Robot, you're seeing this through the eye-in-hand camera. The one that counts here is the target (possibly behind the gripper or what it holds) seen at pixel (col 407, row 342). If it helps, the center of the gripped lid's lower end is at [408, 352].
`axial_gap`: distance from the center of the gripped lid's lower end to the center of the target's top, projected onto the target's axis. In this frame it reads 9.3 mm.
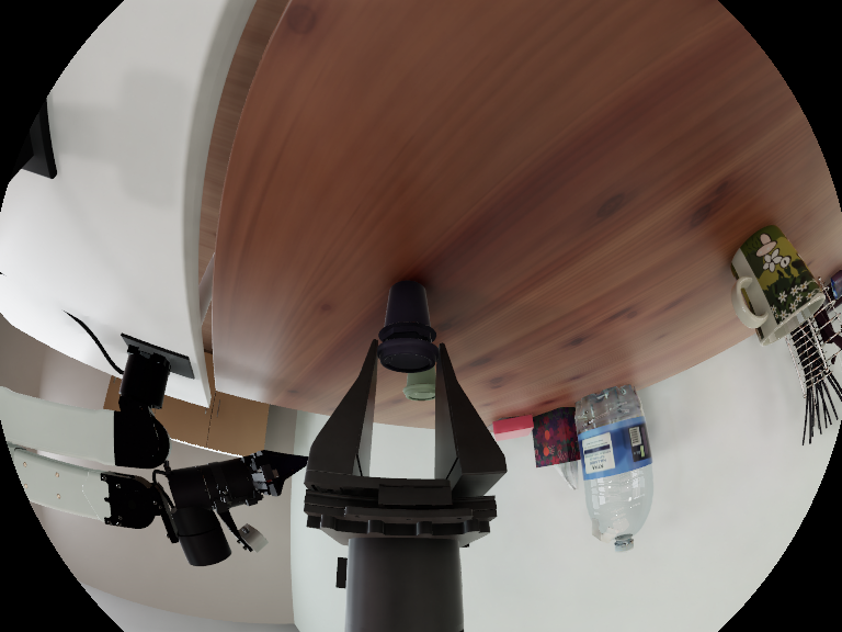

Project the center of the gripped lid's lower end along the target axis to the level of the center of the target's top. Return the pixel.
[408, 337]

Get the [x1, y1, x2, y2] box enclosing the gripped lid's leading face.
[376, 337, 439, 363]

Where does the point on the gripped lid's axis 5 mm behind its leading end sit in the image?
[407, 360]

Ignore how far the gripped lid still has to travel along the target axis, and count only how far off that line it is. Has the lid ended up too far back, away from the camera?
No

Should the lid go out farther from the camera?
Yes

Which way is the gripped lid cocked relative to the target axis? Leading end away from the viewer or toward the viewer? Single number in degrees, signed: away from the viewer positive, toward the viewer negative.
0

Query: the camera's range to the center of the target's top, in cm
18.1 cm

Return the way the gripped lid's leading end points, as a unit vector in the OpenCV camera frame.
[0.01, -0.86, 0.52]

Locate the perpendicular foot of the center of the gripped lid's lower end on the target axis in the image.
[407, 356]
